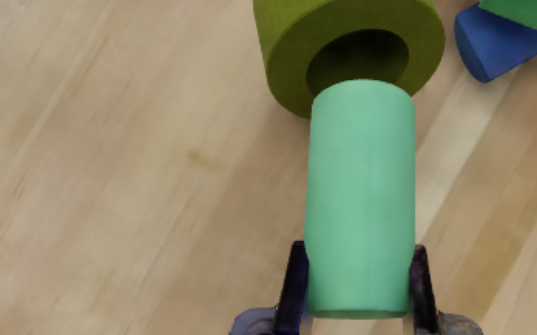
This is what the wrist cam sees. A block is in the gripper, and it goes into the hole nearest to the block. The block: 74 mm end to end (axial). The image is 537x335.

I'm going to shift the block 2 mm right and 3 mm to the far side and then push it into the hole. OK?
No. Tilt the block's rear end 14 degrees right, pivoting on its leading end. Then make that move, and slide it straight in.
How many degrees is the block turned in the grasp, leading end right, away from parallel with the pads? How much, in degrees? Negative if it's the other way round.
-1
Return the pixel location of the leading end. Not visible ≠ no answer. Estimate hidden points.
(363, 109)
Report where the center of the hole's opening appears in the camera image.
(357, 70)
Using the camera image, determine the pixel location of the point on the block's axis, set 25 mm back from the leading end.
(361, 173)
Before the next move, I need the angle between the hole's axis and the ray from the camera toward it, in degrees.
52
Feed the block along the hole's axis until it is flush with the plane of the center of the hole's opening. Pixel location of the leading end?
(351, 66)
